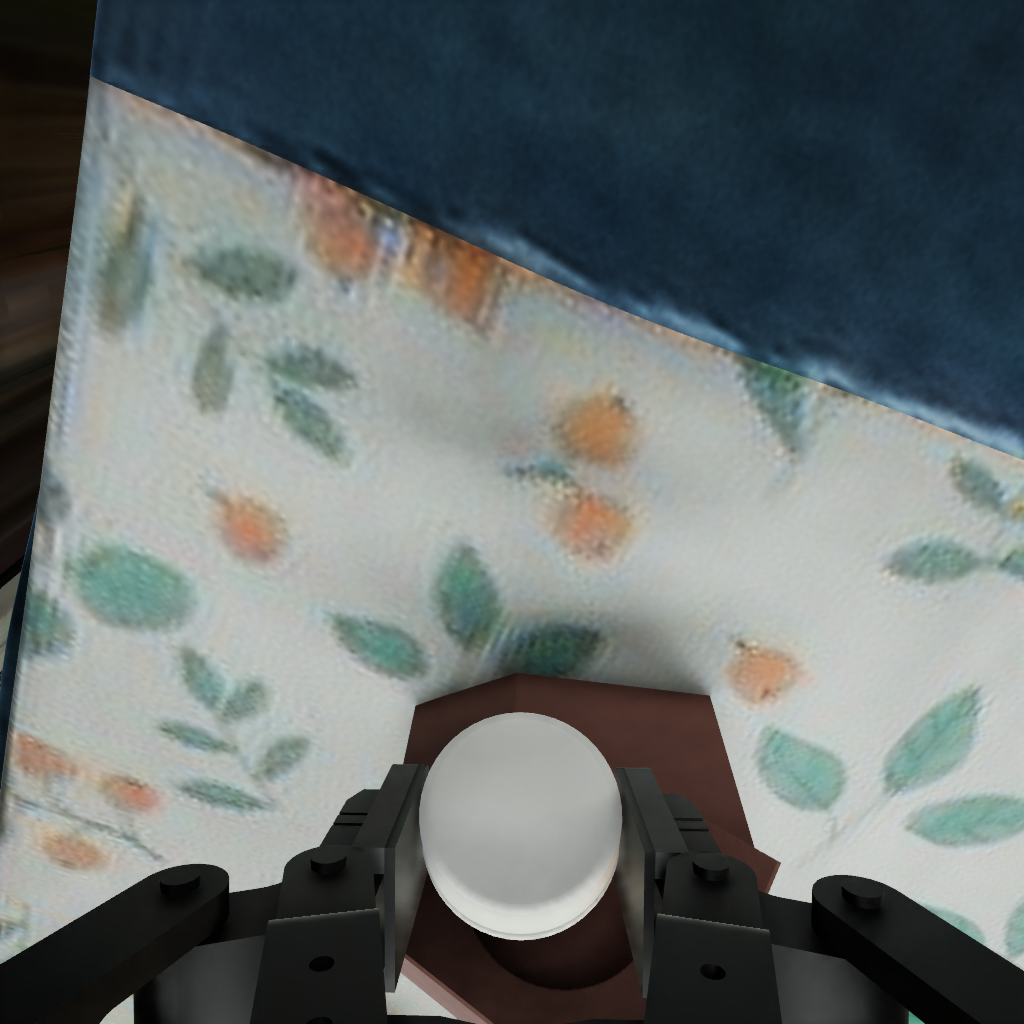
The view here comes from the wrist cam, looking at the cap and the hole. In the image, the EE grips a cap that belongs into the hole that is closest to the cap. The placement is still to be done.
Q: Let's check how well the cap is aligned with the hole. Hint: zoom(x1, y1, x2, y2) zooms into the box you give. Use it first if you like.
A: zoom(240, 504, 760, 1024)
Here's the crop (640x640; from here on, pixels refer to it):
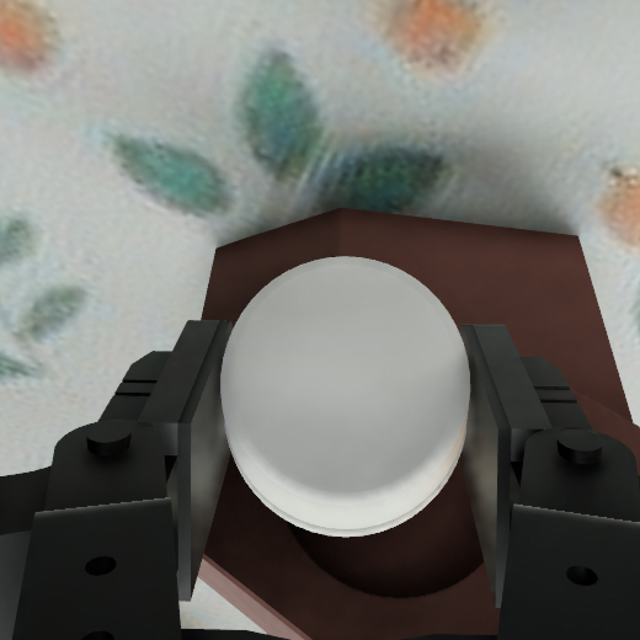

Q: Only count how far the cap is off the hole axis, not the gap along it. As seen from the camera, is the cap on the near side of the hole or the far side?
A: near

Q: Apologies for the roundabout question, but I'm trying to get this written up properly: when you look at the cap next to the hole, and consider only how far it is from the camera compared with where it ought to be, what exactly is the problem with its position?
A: It's too close to the camera

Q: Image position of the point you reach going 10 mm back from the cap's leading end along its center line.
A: (345, 380)

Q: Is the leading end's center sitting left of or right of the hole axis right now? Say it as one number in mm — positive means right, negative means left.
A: -7.8

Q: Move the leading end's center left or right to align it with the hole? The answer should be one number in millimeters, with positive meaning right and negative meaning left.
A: +7.8

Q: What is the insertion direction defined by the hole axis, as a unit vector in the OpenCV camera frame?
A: [0.05, 0.75, 0.66]

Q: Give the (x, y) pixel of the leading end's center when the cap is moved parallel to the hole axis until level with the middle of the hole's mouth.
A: (352, 483)

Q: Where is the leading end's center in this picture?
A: (345, 401)

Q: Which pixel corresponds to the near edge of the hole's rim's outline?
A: (403, 598)

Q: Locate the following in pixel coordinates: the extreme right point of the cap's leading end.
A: (466, 398)

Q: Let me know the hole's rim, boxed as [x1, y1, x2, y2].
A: [276, 350, 517, 596]

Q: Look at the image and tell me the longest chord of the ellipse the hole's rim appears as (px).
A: 250

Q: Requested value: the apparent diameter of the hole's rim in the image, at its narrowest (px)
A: 239

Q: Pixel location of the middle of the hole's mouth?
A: (395, 462)

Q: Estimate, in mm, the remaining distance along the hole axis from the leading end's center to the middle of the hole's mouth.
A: 30.9 mm

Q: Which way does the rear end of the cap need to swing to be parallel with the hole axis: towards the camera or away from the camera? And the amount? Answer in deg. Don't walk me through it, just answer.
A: 9° away
